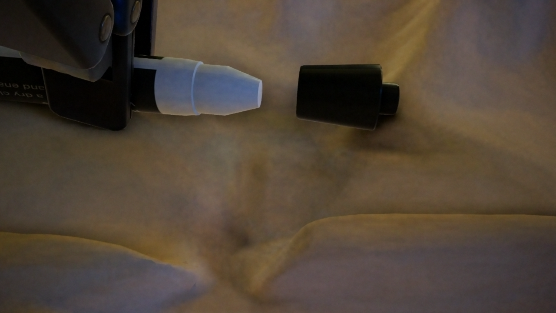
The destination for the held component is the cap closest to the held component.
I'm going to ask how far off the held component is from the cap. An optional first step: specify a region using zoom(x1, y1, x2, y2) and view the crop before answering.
zoom(90, 0, 310, 220)
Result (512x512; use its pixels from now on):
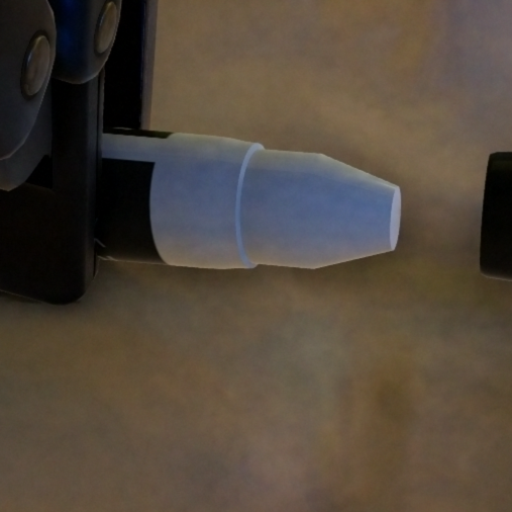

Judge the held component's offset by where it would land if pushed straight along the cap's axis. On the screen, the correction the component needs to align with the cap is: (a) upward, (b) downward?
(a) upward

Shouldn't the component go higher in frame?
Yes

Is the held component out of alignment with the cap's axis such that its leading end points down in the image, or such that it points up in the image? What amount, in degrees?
Down, 0.6 deg

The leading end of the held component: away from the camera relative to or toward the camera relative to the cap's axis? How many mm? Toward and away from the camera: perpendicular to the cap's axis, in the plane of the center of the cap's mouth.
Toward, 5 mm

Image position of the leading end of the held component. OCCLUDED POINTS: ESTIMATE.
(395, 218)

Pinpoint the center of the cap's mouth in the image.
(486, 214)

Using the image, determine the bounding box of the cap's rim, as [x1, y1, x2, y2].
[480, 157, 491, 271]

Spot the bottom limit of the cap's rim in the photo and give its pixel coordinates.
(481, 271)

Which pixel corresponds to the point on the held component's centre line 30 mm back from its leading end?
(165, 198)

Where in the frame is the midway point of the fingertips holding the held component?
(35, 224)

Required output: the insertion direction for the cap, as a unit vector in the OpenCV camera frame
[0.99, 0.09, -0.10]

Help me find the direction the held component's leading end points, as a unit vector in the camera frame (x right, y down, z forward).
[0.99, 0.10, -0.10]

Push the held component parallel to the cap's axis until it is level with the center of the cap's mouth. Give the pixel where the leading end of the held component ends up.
(482, 224)
